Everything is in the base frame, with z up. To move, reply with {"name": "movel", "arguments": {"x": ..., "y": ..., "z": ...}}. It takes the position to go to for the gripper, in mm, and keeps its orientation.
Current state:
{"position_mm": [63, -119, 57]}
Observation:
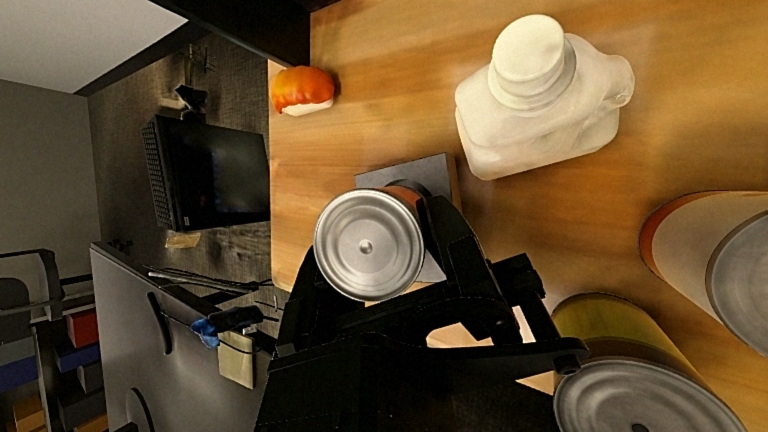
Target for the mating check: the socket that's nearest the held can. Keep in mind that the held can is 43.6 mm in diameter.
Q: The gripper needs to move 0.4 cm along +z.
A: {"name": "movel", "arguments": {"x": 63, "y": -119, "z": 61}}
